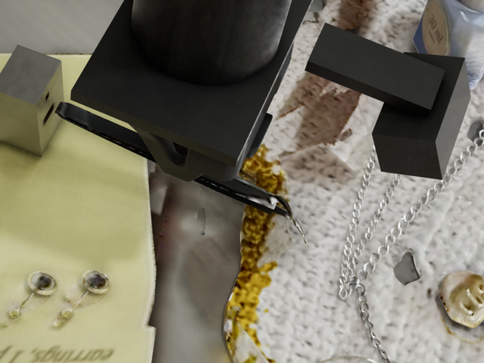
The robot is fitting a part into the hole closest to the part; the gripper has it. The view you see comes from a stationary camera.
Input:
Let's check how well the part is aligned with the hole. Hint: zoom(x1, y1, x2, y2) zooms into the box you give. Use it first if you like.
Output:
zoom(20, 50, 120, 150)
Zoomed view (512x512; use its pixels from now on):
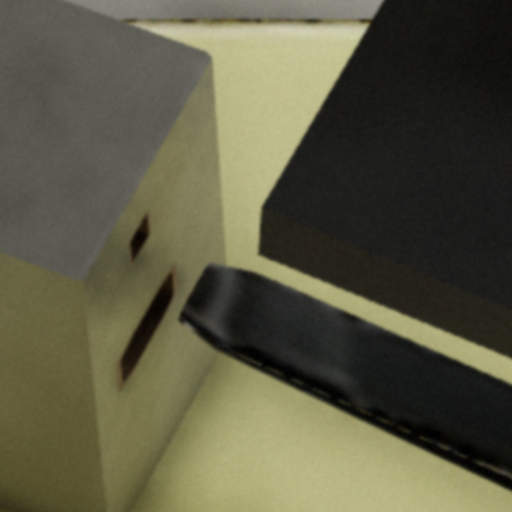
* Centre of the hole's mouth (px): (147, 327)
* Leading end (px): (193, 291)
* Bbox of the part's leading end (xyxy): [176, 259, 210, 324]
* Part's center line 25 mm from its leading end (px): (453, 410)
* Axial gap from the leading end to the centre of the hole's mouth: 3.1 mm
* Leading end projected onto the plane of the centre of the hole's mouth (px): (161, 279)

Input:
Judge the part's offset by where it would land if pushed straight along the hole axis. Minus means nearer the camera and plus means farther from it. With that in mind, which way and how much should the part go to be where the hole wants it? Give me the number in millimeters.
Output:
+1.2 mm

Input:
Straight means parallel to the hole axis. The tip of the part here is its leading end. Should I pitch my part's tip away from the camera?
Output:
Yes.

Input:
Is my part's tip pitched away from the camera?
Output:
No.

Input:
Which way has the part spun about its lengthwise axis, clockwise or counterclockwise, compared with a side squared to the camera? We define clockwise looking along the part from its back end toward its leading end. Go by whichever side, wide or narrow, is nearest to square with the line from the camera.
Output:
Clockwise

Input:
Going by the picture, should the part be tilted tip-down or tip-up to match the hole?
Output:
tip-down

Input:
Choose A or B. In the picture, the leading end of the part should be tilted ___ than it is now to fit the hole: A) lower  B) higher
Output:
A
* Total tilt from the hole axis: 8°
